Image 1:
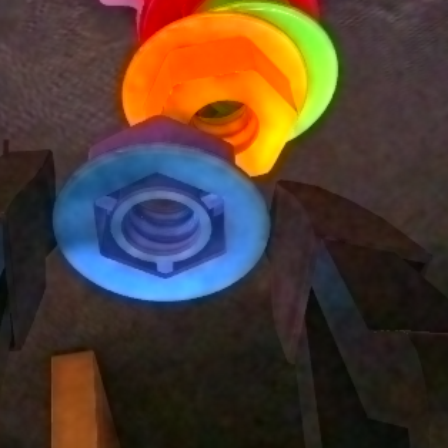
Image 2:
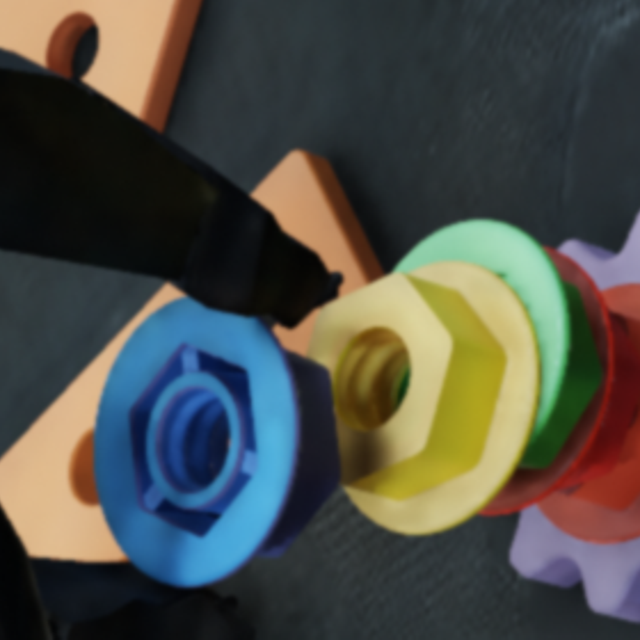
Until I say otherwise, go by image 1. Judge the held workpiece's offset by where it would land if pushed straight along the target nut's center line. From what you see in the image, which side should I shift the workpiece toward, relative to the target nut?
The right

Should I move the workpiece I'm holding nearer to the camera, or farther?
I should move it farther.

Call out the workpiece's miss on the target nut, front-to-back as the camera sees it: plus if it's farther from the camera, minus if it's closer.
-2 mm

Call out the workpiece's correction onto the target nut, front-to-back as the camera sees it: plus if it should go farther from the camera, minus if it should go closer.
+2 mm

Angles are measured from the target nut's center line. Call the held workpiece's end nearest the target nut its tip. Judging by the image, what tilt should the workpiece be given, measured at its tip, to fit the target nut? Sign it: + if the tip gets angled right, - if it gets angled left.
-7°

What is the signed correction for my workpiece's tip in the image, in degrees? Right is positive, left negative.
-7°
